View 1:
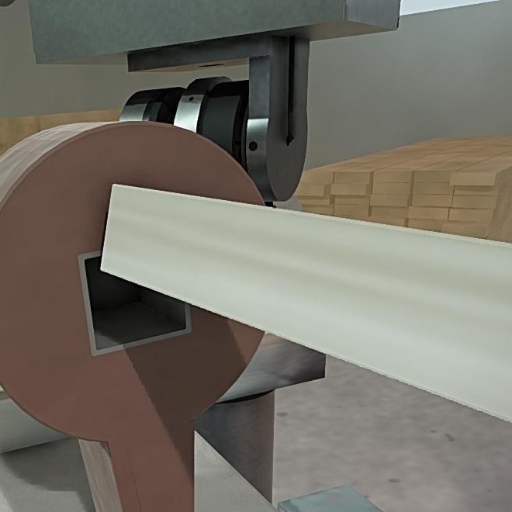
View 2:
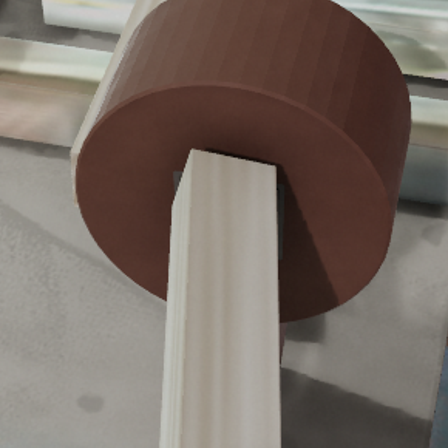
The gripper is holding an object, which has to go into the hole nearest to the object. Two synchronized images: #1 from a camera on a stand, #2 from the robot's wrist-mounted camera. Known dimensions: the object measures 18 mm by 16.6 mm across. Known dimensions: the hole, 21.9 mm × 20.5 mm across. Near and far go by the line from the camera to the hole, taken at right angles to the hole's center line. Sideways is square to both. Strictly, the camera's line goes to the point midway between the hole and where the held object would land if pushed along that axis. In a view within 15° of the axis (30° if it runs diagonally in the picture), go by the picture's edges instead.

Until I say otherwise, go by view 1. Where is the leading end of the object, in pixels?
[143, 231]
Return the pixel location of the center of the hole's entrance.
[137, 295]
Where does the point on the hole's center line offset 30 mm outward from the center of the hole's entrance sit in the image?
[200, 334]
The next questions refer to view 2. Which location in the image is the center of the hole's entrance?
[229, 216]
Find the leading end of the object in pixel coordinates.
[223, 185]
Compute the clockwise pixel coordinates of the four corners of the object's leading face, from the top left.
[191, 147], [276, 165], [253, 220], [171, 204]
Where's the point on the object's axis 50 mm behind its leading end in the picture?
[219, 378]
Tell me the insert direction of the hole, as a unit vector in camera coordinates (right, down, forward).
[0.24, -0.78, 0.58]
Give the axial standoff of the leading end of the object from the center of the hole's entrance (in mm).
6 mm
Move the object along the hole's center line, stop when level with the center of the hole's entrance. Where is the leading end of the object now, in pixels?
[229, 165]
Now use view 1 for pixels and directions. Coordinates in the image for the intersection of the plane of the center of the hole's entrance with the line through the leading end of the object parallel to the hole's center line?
[131, 227]
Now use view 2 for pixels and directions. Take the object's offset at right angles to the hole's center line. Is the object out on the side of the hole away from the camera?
No
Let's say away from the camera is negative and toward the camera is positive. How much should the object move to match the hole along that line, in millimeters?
-14 mm
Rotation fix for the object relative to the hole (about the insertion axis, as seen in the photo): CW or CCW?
CCW
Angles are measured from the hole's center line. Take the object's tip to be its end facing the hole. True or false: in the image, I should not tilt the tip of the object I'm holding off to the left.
True
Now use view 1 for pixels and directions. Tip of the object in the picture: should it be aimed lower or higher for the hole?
higher
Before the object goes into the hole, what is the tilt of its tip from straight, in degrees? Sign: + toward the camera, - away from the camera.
+11°
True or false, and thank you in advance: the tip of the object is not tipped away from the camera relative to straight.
True
